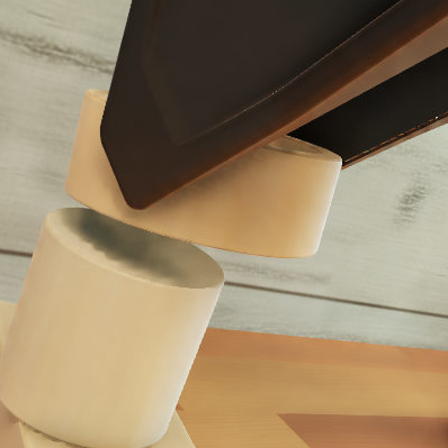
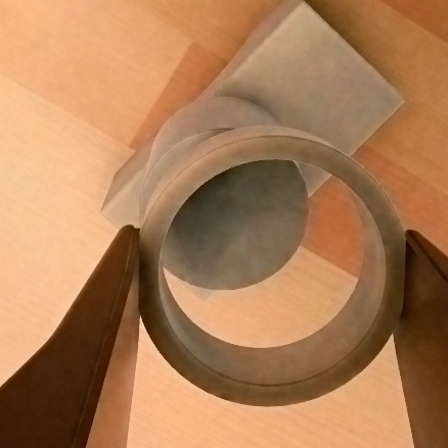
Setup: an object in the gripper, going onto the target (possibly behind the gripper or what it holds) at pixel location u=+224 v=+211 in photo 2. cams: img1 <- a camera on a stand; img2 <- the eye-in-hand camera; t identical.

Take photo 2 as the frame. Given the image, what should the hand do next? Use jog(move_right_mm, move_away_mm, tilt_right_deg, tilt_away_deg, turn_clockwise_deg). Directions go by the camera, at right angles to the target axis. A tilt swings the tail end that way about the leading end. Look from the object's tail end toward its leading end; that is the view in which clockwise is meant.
jog(-5.8, -4.9, -3, 7, 0)
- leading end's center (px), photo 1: [192, 218]
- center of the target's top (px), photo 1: [137, 245]
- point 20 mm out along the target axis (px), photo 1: [181, 123]
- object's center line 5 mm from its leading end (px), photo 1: [200, 187]
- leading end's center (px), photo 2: [263, 248]
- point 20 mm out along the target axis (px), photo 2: [226, 256]
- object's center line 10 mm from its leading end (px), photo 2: [269, 263]
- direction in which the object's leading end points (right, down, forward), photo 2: [-0.08, -0.07, 0.99]
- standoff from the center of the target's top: 6.0 mm
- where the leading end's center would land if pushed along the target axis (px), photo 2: [261, 235]
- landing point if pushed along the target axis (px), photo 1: [180, 252]
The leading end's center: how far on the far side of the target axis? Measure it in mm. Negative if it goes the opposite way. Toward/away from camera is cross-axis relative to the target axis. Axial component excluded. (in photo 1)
3.9
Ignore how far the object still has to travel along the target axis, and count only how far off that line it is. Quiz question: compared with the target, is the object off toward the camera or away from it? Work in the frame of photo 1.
Away from it
